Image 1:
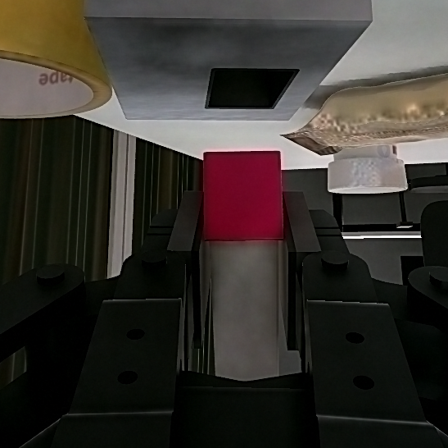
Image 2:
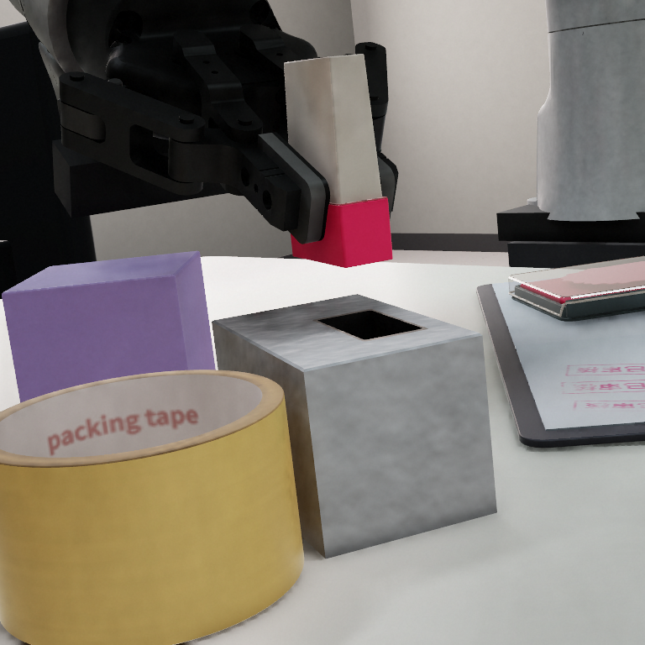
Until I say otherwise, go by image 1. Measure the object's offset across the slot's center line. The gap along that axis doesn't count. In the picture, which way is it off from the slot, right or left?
left

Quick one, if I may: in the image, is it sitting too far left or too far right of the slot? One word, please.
left

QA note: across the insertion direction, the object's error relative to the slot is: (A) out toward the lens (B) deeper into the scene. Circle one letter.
A
